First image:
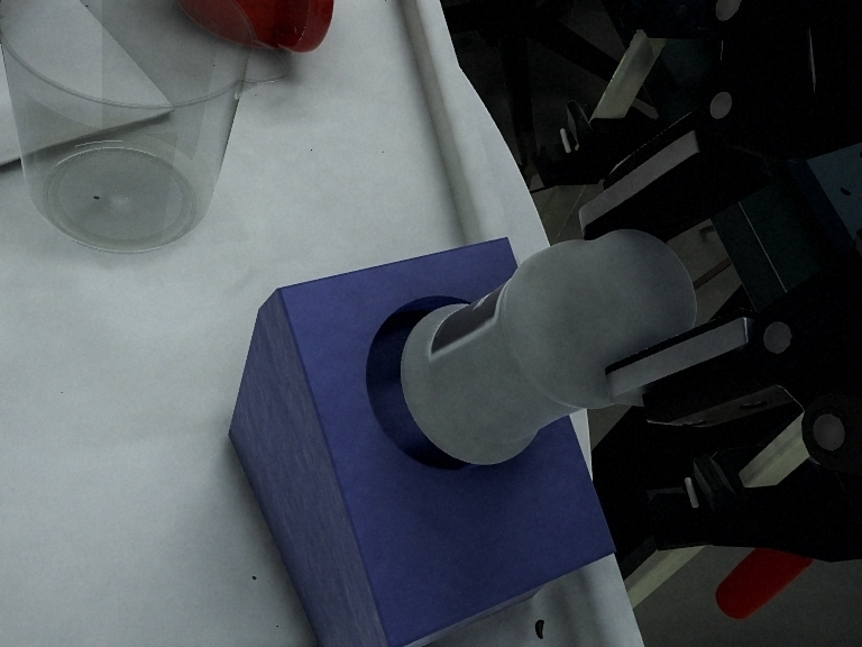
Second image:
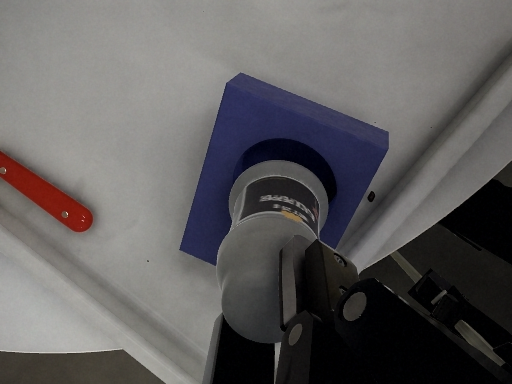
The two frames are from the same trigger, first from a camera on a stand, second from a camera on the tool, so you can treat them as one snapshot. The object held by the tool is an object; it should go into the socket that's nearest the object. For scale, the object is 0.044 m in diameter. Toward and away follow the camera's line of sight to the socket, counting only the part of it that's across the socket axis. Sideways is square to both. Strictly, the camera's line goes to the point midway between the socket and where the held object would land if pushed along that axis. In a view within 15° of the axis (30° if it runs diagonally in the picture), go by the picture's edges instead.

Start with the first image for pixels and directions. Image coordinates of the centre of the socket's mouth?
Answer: [449, 380]
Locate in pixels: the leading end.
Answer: [471, 384]
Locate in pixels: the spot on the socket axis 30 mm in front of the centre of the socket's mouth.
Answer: [499, 357]
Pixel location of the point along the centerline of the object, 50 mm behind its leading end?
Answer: [590, 319]
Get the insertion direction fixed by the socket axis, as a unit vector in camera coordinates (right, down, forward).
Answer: [-0.40, 0.25, 0.88]
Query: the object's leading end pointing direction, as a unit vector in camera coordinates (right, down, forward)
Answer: [-0.50, 0.34, 0.80]
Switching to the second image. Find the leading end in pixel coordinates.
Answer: [278, 204]
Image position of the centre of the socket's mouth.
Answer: [283, 188]
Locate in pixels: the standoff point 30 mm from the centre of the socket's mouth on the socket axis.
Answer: [267, 221]
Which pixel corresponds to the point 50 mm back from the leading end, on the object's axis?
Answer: [270, 272]
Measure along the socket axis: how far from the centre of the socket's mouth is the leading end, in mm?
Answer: 9.6 mm
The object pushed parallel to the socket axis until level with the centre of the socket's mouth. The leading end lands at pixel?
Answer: [282, 194]
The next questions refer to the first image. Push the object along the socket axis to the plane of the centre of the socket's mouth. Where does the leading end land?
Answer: [456, 390]
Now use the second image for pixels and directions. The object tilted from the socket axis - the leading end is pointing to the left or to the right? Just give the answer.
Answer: left
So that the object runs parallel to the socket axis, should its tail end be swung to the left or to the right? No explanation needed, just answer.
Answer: left
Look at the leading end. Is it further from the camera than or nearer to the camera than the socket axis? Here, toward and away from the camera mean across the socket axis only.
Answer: further
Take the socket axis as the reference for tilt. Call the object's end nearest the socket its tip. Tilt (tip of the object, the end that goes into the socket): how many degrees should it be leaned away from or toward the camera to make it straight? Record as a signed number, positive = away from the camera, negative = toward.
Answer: -4°
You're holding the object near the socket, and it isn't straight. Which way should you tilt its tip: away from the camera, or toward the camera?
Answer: toward
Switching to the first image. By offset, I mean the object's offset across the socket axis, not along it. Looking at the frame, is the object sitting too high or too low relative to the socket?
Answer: Too low
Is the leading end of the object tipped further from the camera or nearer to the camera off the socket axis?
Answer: nearer
